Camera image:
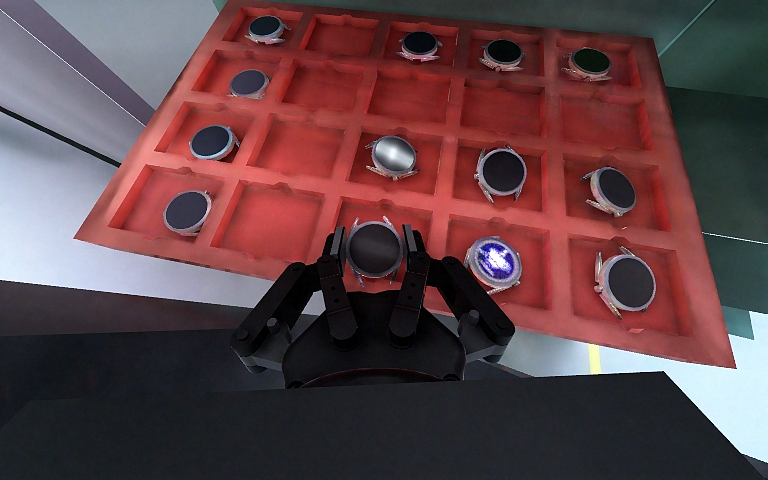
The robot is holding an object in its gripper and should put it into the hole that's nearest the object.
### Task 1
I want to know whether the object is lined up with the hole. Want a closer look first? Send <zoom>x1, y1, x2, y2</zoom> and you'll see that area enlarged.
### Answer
<zoom>240, 130, 460, 350</zoom>
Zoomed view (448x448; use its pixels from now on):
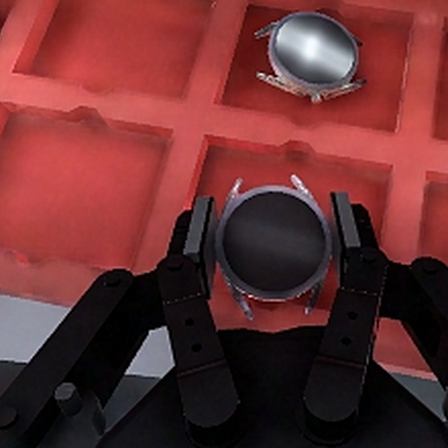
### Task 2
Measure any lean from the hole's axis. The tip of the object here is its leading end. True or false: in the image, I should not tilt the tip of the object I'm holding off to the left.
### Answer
True
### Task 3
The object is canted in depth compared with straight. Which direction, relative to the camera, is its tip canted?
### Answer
Away from the camera
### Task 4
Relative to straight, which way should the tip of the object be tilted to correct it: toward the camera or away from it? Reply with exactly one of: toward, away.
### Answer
toward
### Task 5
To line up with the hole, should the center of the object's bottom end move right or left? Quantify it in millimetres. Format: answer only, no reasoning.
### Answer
5.8 mm right
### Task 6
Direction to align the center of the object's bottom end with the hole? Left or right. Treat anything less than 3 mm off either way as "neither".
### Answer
right
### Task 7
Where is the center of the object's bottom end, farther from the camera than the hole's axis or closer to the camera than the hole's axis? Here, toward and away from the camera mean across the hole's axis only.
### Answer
closer
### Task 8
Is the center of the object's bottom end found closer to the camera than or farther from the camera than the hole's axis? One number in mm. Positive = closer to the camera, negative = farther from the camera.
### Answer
15.7
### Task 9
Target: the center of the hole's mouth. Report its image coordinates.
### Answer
(282, 220)
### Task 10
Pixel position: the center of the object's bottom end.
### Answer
(272, 245)
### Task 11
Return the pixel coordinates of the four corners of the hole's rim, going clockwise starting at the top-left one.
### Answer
(206, 125), (395, 156), (370, 329), (159, 288)
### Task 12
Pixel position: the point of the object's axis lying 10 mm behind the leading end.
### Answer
(274, 240)
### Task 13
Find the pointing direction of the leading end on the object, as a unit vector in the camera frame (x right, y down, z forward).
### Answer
[-0.10, 0.24, 0.97]
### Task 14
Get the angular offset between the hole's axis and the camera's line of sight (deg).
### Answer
20
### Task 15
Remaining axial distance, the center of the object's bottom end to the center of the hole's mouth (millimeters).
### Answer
Hard to tell at this size: probably 2 to 25 mm. A closer look would help.
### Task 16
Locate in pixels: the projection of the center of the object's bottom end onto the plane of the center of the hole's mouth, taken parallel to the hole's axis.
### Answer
(274, 255)
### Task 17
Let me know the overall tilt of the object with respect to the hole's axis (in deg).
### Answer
9
